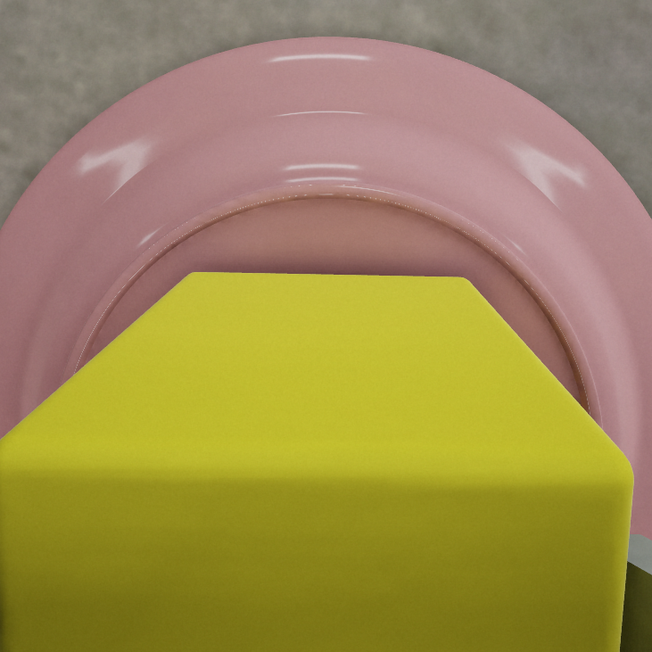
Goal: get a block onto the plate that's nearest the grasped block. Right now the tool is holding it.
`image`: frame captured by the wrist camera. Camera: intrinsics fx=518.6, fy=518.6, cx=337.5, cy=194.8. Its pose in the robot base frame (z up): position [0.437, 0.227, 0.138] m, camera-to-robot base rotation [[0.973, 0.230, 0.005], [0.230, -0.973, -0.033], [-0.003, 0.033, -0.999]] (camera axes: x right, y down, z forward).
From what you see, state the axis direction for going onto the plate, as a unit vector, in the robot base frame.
[0.00, 0.00, -1.00]

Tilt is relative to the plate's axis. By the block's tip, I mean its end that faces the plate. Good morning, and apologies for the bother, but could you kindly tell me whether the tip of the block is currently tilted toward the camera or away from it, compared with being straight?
Toward

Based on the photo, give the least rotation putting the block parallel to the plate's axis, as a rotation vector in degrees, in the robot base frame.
[-4, -1, 0]

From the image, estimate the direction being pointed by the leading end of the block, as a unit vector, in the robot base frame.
[-0.01, 0.07, -1.00]

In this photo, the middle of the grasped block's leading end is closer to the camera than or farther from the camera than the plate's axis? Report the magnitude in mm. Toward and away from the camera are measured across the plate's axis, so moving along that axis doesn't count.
Closer, 13 mm

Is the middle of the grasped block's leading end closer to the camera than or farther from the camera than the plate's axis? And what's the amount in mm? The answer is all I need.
Closer, 13 mm

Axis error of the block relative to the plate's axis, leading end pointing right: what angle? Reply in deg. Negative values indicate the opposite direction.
0

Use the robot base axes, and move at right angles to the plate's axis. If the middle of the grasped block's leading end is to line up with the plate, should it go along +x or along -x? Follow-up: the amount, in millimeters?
+x, 3 mm

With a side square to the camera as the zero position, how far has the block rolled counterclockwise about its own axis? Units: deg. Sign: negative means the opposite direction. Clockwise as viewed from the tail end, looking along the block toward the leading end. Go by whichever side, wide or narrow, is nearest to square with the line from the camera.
2

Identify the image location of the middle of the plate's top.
(327, 456)

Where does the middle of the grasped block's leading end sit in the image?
(326, 409)

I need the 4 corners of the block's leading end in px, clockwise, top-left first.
(188, 270), (468, 275), (456, 540), (191, 535)

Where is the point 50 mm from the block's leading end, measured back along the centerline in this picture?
(313, 627)

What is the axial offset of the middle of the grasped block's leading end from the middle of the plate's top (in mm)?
5 mm

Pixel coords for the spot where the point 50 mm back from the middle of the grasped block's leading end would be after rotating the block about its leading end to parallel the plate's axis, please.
(314, 597)

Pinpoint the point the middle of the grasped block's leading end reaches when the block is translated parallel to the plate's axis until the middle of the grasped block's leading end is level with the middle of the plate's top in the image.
(326, 399)

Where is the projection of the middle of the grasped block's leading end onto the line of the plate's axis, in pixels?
(327, 469)
